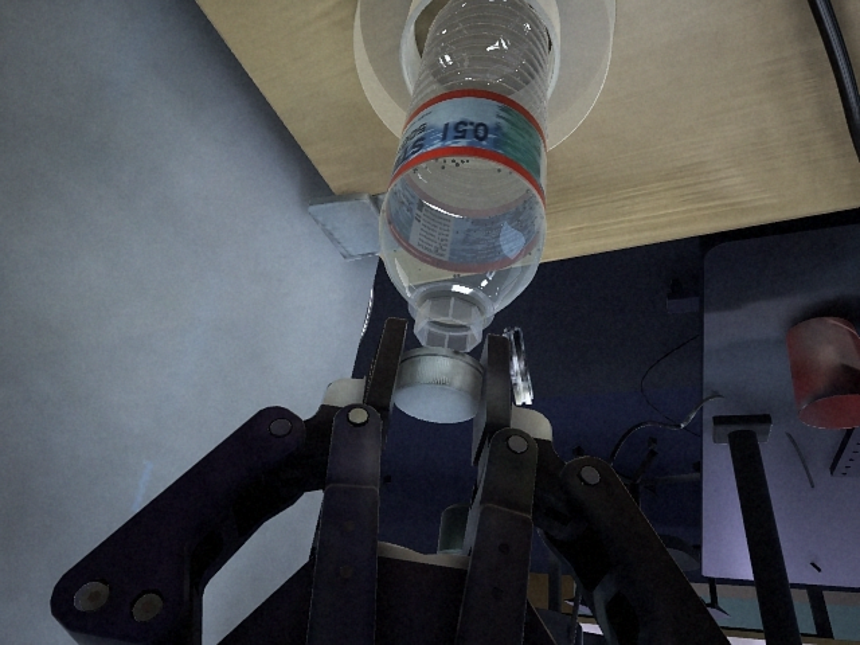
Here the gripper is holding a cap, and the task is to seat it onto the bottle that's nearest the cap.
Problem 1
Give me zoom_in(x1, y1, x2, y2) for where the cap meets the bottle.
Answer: zoom_in(370, 220, 560, 410)
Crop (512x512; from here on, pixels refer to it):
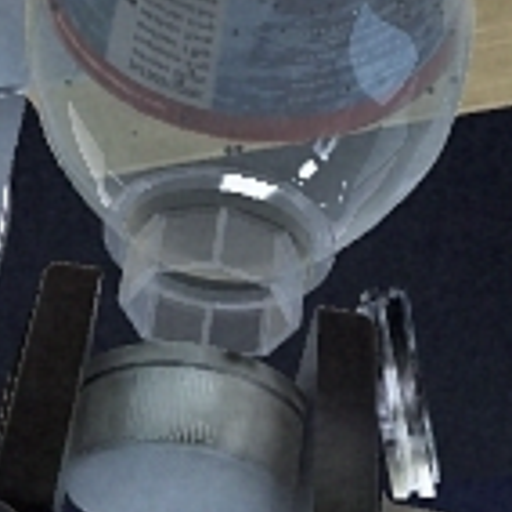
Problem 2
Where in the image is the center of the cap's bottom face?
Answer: (191, 405)
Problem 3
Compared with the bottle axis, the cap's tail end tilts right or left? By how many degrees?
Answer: 0 deg
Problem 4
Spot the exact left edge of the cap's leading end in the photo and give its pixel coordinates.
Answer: (71, 388)
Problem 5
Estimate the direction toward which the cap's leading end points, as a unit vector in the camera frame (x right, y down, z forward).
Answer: [0.13, -0.82, 0.56]
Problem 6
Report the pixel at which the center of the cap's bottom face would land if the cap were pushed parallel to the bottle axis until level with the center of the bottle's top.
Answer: (207, 290)
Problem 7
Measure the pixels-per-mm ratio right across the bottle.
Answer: 7.8
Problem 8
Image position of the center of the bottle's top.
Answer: (208, 313)
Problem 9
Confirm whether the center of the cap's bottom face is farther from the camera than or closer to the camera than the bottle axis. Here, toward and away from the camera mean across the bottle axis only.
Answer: closer
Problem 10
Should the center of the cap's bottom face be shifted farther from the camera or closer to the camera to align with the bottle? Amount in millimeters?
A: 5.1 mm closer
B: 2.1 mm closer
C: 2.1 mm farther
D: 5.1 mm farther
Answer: D
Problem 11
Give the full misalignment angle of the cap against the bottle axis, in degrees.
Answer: 0 deg
